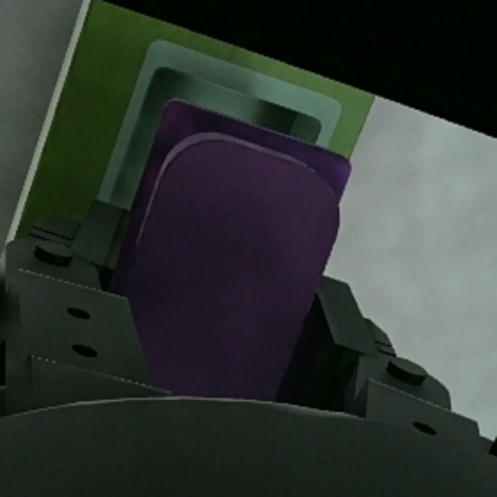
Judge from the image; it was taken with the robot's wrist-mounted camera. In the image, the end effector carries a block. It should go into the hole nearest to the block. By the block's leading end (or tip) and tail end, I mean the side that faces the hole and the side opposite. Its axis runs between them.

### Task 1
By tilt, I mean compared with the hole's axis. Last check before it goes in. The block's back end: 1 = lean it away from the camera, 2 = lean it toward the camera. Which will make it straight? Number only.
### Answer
1

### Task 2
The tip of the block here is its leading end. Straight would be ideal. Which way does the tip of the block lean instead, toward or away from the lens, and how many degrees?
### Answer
Away from the lens, 9°

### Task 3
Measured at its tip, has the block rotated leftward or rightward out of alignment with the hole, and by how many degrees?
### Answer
Rightward, 2°
